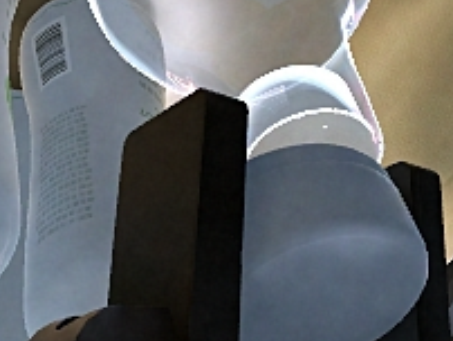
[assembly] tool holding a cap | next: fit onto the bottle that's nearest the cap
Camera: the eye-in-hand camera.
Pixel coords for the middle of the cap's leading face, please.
(291, 224)
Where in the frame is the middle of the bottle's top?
(311, 163)
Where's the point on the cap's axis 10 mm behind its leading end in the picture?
(312, 276)
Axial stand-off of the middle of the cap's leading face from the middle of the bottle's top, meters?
0.0169 m
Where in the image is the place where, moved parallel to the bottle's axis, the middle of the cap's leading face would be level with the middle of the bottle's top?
(262, 144)
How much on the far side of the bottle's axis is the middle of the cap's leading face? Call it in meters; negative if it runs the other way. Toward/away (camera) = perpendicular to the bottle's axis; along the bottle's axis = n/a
-0.0078
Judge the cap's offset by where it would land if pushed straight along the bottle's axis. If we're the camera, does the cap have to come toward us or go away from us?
away from us
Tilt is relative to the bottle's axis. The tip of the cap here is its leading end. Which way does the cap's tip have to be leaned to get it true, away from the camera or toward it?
Toward
